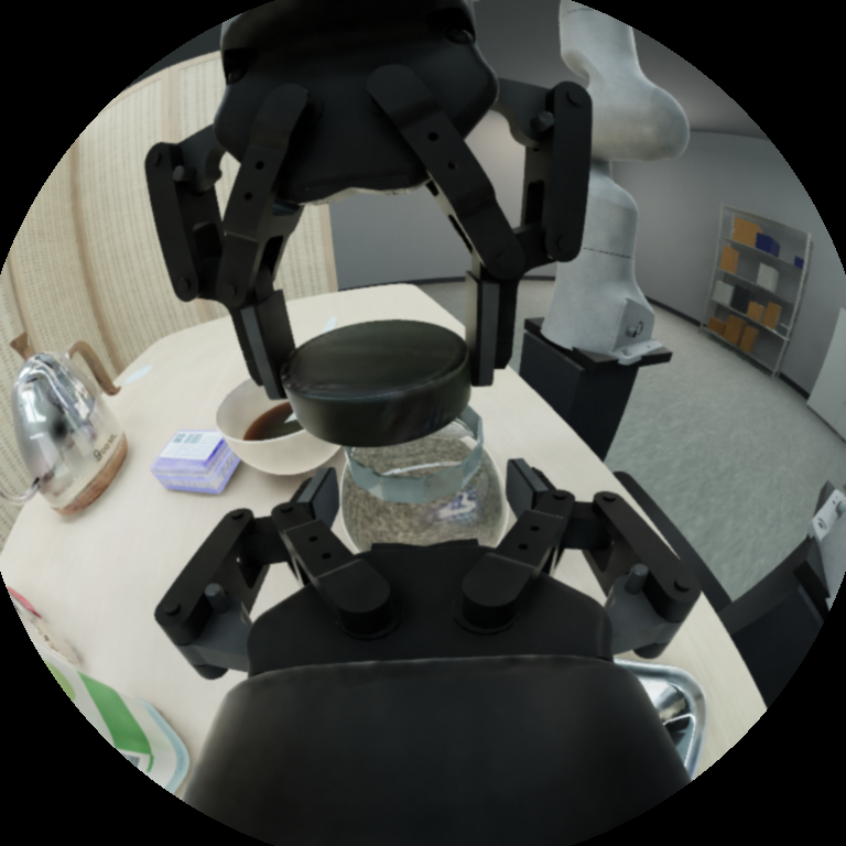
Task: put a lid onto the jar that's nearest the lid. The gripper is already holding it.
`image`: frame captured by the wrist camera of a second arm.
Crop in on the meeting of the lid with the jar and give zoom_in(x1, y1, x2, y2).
zoom_in(230, 260, 530, 560)
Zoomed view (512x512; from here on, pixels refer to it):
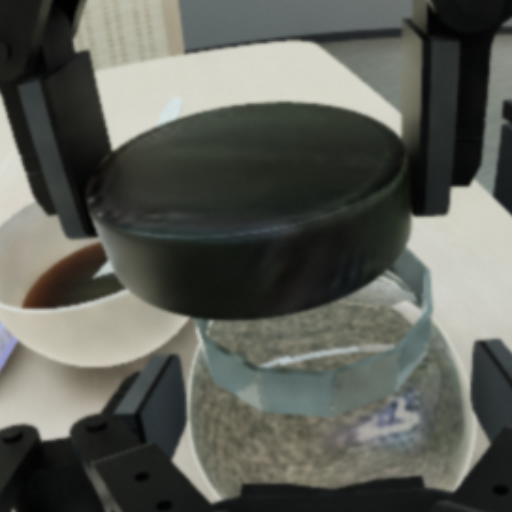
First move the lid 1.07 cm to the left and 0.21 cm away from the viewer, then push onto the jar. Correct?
No. That move goes the wrong way. Shift the lid 1.07 cm to the right and 0.21 cm away from the viewer. Then push it straight on.
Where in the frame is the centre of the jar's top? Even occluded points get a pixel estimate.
[310, 284]
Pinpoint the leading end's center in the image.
[258, 220]
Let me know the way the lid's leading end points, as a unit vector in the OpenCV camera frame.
[0.04, 0.80, 0.60]
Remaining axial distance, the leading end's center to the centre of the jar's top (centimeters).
2.08 cm
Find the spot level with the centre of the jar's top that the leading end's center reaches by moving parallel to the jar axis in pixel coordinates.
[268, 294]
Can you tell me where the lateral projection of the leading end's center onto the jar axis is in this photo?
[305, 211]
